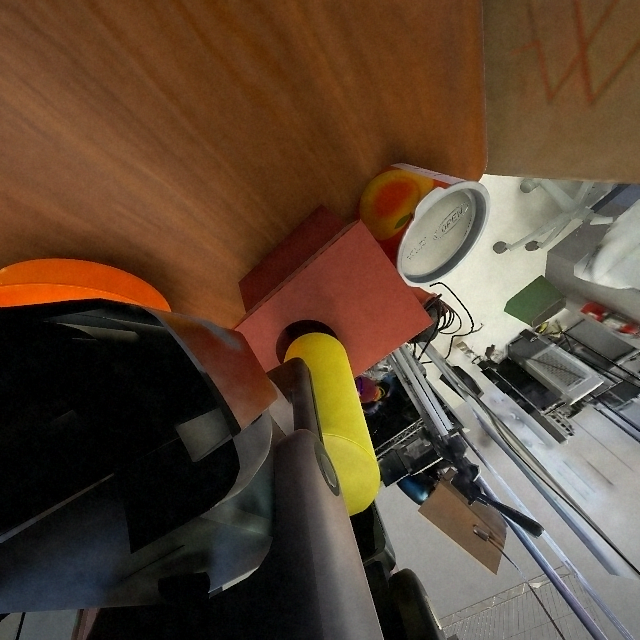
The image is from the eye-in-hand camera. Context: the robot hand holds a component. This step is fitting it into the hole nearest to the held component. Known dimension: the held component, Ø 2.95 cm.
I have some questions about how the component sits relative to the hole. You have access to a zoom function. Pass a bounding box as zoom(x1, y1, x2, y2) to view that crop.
zoom(240, 280, 370, 410)
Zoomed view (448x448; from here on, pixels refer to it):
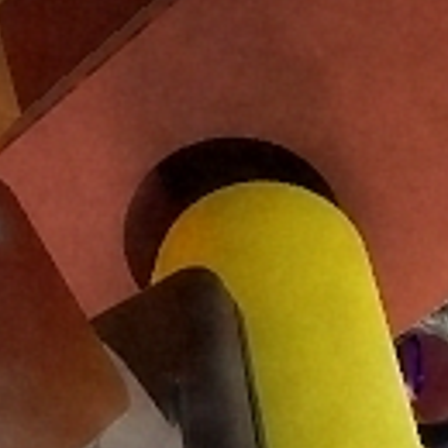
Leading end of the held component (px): [262, 280]
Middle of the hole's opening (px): [234, 241]
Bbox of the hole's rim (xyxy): [122, 136, 345, 337]
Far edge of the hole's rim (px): [232, 337]
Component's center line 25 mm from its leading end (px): [263, 391]
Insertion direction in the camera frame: [-0.02, -0.33, 0.94]
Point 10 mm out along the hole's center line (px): [232, 277]
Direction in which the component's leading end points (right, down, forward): [-0.02, -0.31, 0.95]
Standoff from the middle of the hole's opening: 3 mm
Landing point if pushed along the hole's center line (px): [262, 269]

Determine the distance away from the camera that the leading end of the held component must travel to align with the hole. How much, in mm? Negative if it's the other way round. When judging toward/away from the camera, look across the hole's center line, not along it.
-4

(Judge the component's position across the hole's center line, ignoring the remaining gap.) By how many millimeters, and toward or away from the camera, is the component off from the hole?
4 mm away from the camera.

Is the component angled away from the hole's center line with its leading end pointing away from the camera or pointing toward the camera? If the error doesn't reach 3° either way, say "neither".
neither
